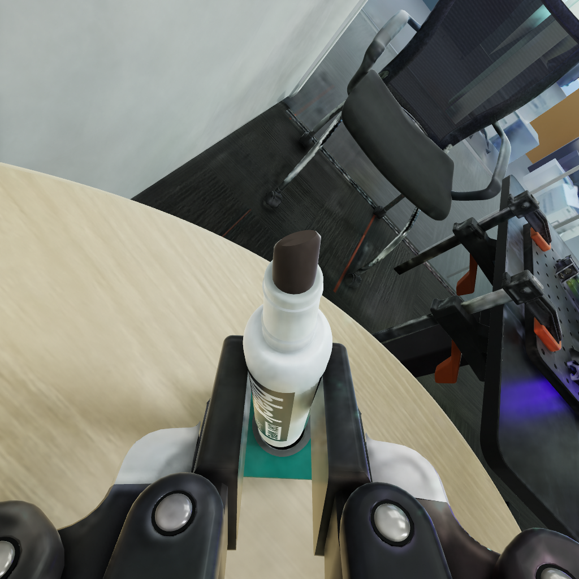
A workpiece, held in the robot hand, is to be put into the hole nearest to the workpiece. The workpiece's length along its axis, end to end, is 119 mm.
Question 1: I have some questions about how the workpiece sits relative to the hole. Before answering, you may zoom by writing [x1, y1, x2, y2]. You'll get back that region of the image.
[230, 370, 350, 490]
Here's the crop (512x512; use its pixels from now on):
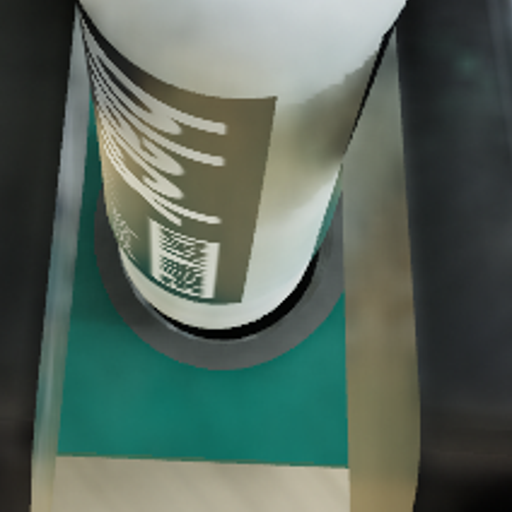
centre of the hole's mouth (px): (225, 226)
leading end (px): (216, 223)
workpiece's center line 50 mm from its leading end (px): (230, 87)
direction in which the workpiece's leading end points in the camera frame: [-0.04, 0.50, 0.86]
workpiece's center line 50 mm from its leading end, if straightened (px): (217, 181)
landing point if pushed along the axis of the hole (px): (216, 224)
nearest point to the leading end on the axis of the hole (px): (225, 225)
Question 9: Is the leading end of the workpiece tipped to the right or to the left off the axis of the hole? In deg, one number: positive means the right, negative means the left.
-1
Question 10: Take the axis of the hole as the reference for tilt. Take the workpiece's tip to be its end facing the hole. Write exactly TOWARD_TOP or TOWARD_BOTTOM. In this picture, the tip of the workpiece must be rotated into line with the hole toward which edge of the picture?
TOWARD_TOP
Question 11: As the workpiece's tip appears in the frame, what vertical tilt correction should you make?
Tip tilted up
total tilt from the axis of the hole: 7°
